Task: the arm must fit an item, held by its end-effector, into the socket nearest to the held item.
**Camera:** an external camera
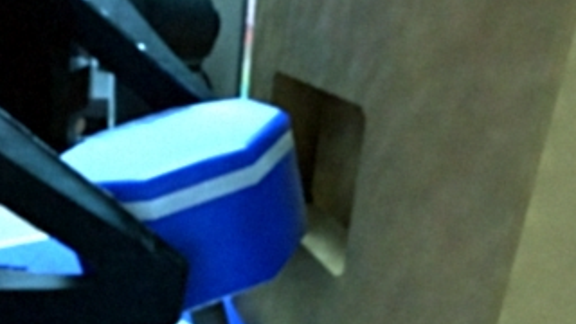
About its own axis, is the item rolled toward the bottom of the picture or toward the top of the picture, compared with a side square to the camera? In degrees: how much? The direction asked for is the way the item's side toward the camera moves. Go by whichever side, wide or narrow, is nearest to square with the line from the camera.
18.9° down
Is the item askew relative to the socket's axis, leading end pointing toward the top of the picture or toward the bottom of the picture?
up
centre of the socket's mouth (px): (303, 163)
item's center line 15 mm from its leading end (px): (210, 189)
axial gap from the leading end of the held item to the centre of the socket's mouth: 5.1 mm
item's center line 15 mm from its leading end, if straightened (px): (206, 166)
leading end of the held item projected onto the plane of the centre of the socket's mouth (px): (303, 165)
